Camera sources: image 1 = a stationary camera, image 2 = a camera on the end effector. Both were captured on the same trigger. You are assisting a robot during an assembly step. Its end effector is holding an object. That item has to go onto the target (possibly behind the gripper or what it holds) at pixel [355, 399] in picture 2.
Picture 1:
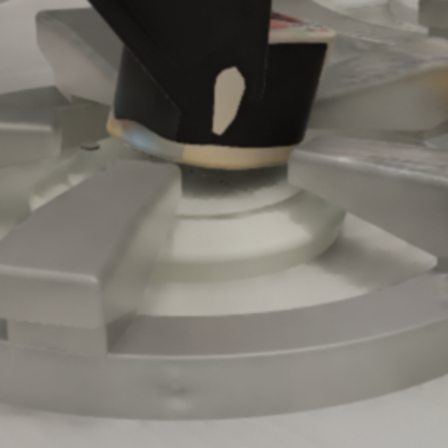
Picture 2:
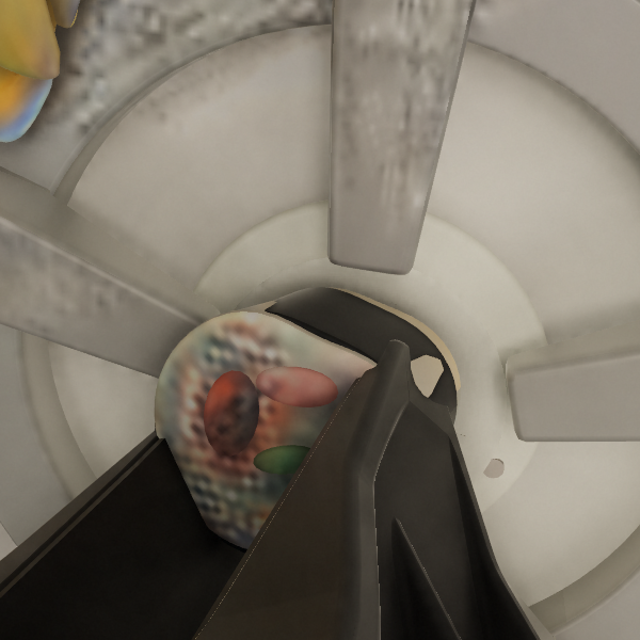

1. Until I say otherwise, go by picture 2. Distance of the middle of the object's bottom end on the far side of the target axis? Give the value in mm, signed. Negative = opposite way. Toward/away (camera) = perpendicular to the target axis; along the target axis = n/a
-2.1
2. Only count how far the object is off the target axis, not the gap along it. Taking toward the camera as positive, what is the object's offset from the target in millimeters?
2.1 mm
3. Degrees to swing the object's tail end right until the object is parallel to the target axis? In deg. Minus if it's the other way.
10
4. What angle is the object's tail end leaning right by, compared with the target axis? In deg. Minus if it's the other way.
-10
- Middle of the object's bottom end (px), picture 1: [201, 147]
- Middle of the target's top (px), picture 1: [191, 166]
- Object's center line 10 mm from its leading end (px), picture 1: [207, 90]
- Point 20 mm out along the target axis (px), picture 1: [189, 55]
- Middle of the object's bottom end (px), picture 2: [352, 398]
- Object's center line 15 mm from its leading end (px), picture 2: [318, 441]
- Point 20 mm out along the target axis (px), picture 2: [335, 467]
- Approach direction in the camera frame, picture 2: [0.11, -0.40, 0.91]
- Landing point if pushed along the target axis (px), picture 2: [356, 386]
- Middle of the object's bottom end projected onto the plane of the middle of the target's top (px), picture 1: [201, 169]
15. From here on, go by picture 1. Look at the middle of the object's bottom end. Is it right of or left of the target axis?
Right
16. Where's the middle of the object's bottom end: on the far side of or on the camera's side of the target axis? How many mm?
1.1 mm to the camera's side
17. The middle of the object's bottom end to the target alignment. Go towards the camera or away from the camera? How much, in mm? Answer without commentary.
1.1 mm away
